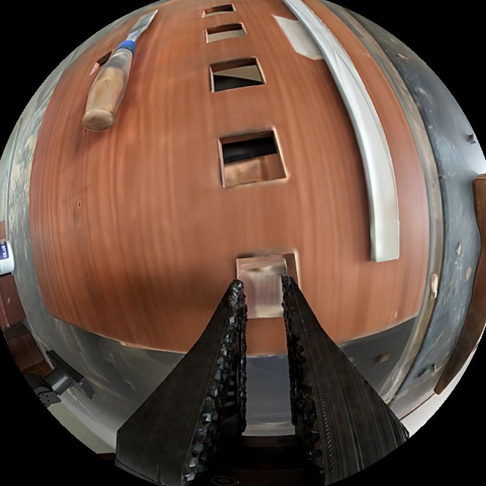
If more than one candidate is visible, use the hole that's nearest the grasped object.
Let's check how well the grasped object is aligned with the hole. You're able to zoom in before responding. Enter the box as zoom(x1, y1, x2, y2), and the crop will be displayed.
zoom(190, 240, 310, 360)
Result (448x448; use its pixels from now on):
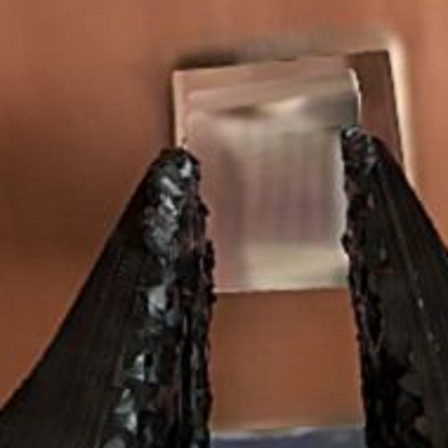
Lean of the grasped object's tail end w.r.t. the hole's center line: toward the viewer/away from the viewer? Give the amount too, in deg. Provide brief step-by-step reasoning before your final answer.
Leading end at [274, 178]
10 mm back along its center line: [274, 228]
If it were straight, that would be at [275, 208]
The difference has a component of 21.8 px away from the viewer
At about 7.22 px/mm, that's 21.8 / 7.22 = 3.0 mm
Its tail end leans asin(3.0 / 10) = 17° that way, so its leading end points toward the viewer
Final answer: 17 deg away
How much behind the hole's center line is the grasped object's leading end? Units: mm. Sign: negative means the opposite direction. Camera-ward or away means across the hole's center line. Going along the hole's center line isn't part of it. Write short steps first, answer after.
Leading end at [274, 178], hole at [287, 155]
Gap along the axis ≈ 11.5 mm
Pushed straight in, it lands at [273, 150]
Its miss has a component of 6.4 px toward the viewer
Scale that way ≈ 6.1 px/mm
Offset = 6.4 / 6.1 = 1.0 mm
Final answer: -1.0
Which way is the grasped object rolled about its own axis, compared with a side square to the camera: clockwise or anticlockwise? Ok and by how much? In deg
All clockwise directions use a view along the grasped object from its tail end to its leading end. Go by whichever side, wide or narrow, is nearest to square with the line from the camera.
4 deg anticlockwise
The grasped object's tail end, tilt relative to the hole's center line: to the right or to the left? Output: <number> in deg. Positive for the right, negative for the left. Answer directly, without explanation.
-2
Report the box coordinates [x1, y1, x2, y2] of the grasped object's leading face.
[174, 65, 355, 264]
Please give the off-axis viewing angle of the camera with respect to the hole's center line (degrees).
20
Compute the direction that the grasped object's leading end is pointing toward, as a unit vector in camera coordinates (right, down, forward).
[0.09, -0.42, 0.90]
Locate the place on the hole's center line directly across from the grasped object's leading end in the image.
[290, 184]
